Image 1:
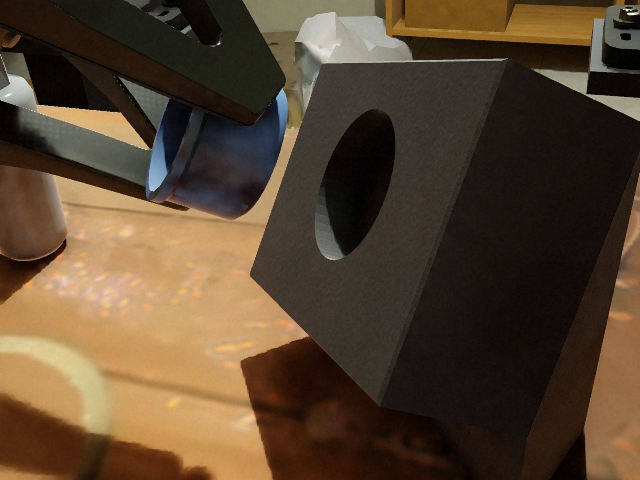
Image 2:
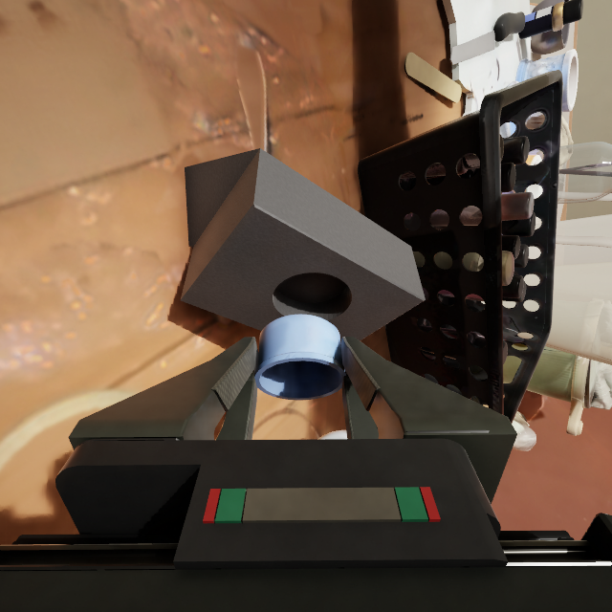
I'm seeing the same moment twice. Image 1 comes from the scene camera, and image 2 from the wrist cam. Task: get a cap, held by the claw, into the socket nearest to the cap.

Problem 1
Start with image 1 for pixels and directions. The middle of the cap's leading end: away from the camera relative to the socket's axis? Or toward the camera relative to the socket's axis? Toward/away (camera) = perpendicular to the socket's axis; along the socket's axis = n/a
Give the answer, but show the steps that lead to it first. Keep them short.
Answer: Image 1: leading end at (259, 153), socket at (351, 183)
Image 2: leading end at (299, 335), socket at (312, 299)
Let g be the gap along the axis, d the offset away from image 1's camera, and s the offset downward in image 1
s ≈ 0.3 mm
In image 1 it looks 21.7 mm out along the axis: 0.91 g + 0.42 d = 21.7
In image 2 it looks -5.4 mm across the axis (right is positive): -0.79 d - 0.61 s = -5.4
Solving: g = 20.8 mm, d = 6.6 mm
=> away
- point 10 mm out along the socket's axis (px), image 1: (312, 170)
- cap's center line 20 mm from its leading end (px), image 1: (173, 122)
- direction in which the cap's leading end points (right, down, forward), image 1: [0.87, 0.28, 0.40]
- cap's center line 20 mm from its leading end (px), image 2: (300, 380)
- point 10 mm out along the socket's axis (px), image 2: (312, 318)
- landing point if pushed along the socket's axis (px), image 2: (299, 294)
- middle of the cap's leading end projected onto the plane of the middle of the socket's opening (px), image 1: (340, 181)
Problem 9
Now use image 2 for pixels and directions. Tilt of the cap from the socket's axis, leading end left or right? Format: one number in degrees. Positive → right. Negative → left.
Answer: 0
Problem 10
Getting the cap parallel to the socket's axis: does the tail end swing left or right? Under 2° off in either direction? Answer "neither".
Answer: neither
